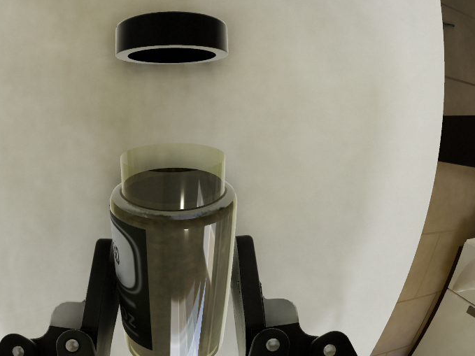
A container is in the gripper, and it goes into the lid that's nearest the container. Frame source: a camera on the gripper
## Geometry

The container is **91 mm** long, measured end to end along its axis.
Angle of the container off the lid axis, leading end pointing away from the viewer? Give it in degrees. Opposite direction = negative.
-7.1
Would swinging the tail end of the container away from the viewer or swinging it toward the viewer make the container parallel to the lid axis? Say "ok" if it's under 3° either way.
toward
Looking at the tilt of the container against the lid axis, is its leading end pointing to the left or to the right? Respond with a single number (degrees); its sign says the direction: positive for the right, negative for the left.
-0.5
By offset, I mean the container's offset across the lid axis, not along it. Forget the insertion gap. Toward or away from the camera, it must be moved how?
Away from the camera
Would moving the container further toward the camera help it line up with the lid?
No
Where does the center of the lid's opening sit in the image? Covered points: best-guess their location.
(171, 56)
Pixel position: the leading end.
(172, 155)
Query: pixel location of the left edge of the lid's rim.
(127, 57)
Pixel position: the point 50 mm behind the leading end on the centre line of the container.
(173, 275)
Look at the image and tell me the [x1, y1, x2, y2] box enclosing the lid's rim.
[127, 47, 216, 62]
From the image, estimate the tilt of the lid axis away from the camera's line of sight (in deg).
80.2°
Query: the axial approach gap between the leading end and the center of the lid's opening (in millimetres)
36.0 mm
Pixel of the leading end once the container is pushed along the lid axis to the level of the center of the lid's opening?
(171, 46)
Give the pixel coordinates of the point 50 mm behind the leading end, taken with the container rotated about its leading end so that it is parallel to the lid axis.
(172, 284)
